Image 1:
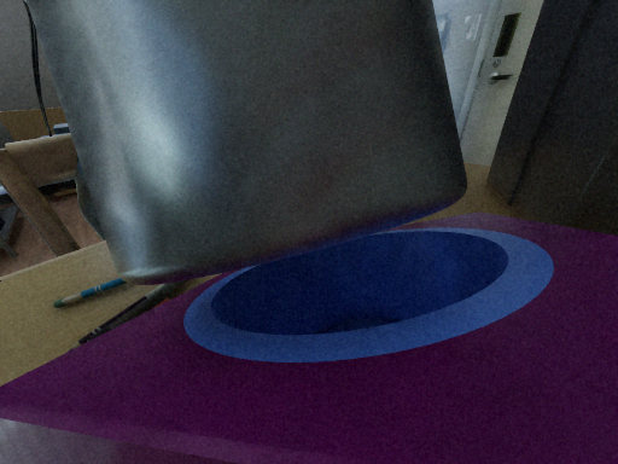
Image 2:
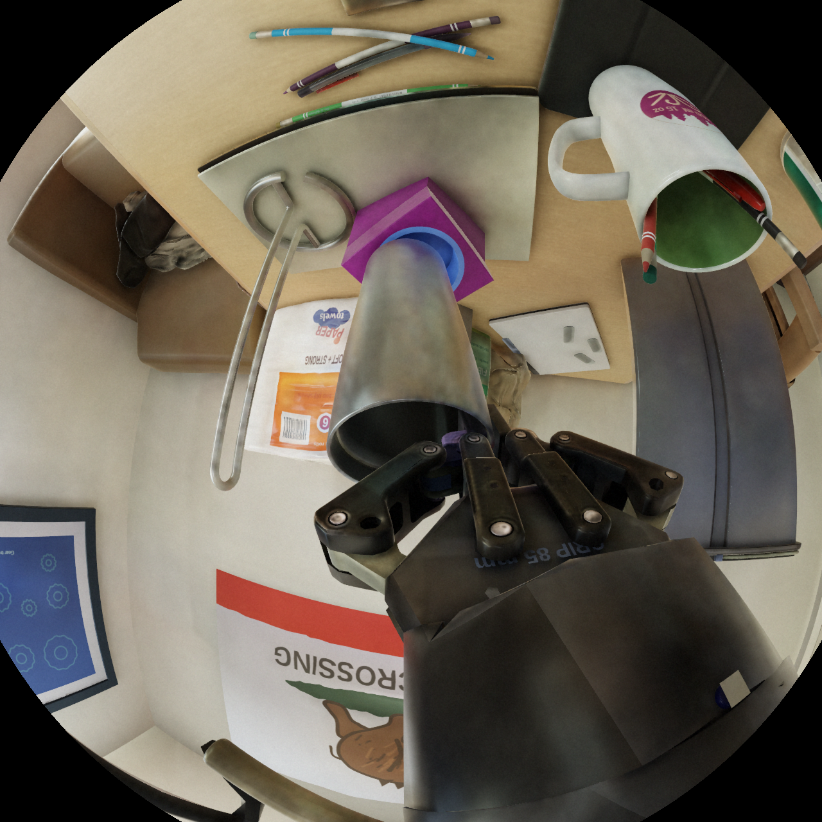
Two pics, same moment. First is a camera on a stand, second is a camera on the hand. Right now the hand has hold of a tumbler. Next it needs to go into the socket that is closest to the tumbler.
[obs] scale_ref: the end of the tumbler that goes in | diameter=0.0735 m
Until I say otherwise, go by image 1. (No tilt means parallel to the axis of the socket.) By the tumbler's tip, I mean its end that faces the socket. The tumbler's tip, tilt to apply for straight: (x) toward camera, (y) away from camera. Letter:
y
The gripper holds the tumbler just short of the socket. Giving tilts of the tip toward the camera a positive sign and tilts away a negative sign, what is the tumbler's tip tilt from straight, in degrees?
+2°
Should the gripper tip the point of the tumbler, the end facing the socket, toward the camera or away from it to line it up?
Away from it
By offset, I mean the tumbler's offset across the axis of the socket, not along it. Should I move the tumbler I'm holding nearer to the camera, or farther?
I should move it farther.
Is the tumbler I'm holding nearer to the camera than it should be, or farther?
It's nearer than it should be.
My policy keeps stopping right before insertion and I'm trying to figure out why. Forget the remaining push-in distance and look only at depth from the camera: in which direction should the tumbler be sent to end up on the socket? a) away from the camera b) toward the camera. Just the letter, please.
a
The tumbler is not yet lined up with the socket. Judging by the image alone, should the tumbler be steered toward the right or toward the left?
Toward the right
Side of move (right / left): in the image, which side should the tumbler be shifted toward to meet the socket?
Right
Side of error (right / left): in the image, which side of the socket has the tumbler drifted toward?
Left
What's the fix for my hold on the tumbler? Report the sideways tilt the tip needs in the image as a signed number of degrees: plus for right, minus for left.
-2°
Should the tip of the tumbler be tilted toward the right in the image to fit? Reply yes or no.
no
